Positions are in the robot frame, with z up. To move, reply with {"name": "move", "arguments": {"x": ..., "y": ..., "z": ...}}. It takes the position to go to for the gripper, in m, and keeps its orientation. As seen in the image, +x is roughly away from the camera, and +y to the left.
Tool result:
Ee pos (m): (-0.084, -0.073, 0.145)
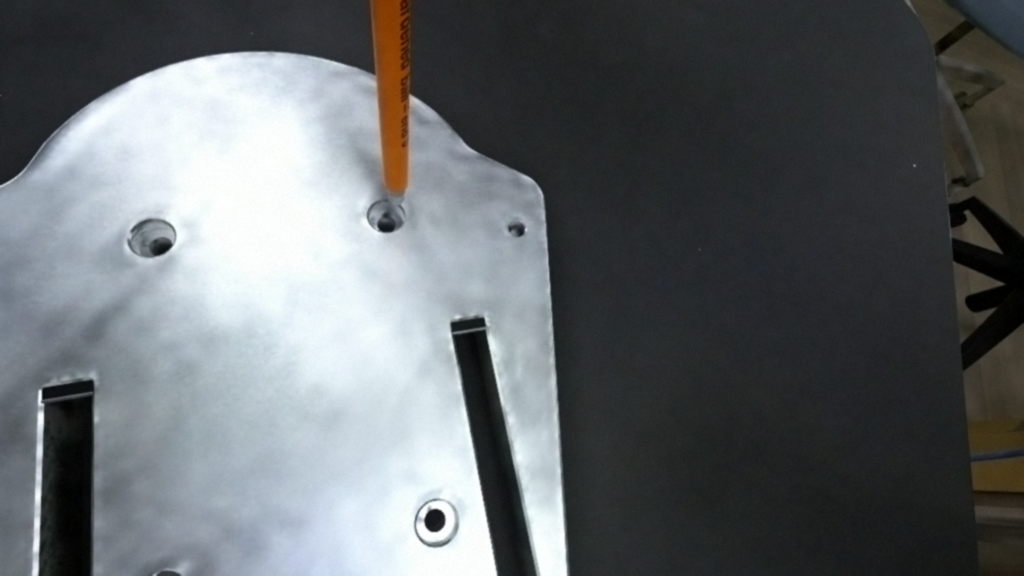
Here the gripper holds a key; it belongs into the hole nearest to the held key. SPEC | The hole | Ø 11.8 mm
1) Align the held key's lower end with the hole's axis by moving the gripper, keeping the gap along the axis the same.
{"name": "move", "arguments": {"x": -0.088, "y": -0.070, "z": 0.145}}
